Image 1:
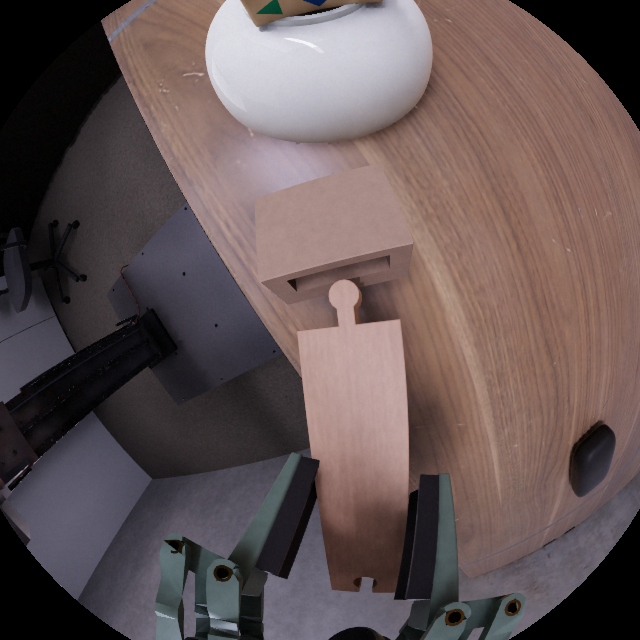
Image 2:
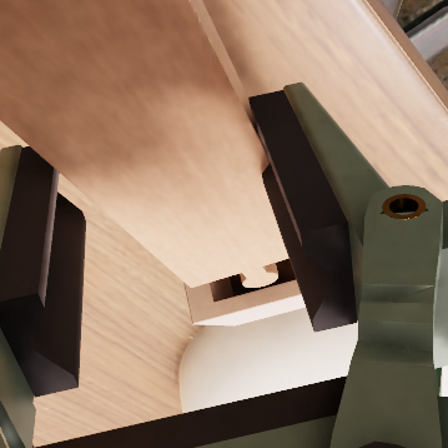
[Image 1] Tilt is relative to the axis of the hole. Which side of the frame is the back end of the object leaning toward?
Left
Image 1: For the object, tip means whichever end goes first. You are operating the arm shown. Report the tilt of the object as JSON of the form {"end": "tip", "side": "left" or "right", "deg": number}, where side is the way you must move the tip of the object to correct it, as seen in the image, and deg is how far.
{"end": "tip", "side": "left", "deg": 5}
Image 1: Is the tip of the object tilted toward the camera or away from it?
toward
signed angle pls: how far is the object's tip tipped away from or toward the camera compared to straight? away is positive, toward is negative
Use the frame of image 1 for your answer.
-12°
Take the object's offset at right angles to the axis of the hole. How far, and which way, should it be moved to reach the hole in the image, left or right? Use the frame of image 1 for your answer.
0.9 mm left
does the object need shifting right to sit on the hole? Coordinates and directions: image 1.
no
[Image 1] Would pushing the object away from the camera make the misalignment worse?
No
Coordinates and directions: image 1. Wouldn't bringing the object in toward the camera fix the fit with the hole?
No
